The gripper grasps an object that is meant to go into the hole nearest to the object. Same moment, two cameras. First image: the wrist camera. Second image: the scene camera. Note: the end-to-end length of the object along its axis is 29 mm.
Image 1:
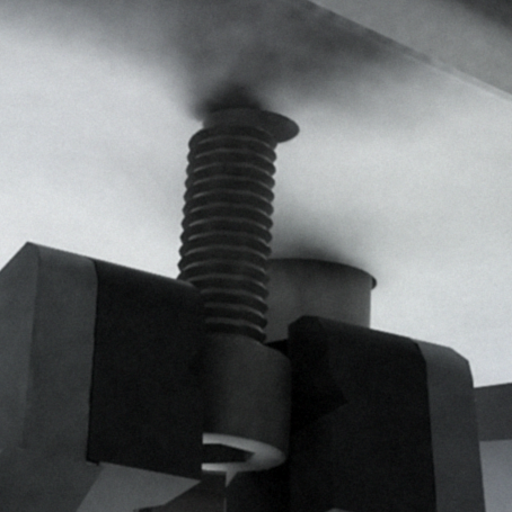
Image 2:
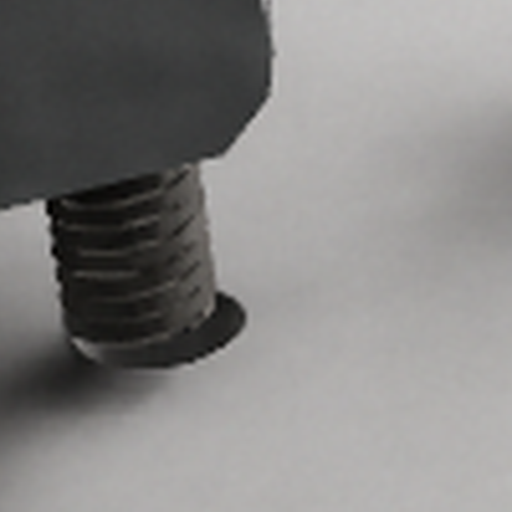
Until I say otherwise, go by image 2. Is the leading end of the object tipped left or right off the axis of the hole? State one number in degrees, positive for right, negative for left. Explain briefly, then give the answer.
Leading end at (141, 311)
10 mm back along its center line: (116, 137)
If it were straight, that would be at (127, 134)
The difference has a component of 11.8 px left
At about 19.97 px/mm, that's 11.8 / 19.97 = 0.6 mm
Its back end leans asin(0.6 / 10) = 3° that way, so its leading end points right
Answer: 3
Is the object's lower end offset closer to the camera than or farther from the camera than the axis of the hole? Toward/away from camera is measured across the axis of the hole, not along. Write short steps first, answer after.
Image 2: leading end at (141, 311), hole at (160, 323)
Image 1: leading end at (233, 139), hole at (250, 128)
Let g be the gap along the axis, d the offset away from image 2's camera, and s the offset to the right in image 2
s ≈ -0.9 mm
In image 2 it looks 0.7 mm out along the axis: 0.88 g + 0.47 d = 0.7
In image 1 it looks -1.5 mm across the axis (right is positive): 0.92 d - 0.4 s = -1.5
Solving: g = 1.9 mm, d = -2.0 mm
Answer: Closer
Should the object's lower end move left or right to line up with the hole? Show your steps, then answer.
Leading end at (141, 311), hole at (160, 323)
Gap along the axis ≈ 1.9 mm
Pushed straight in, it lands at (143, 344)
Its miss has a component of 17.7 px left
Scale that way ≈ 19.16 px/mm
Offset = 17.7 / 19.16 = 0.9 mm
Answer: Right
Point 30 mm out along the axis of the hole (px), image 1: (227, 457)
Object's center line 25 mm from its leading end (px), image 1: (213, 411)
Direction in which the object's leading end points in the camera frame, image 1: [0.09, -0.86, 0.50]
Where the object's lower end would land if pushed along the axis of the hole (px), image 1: (234, 120)
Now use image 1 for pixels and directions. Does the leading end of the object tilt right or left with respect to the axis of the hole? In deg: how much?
0 deg
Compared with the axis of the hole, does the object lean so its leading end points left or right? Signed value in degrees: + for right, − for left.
0
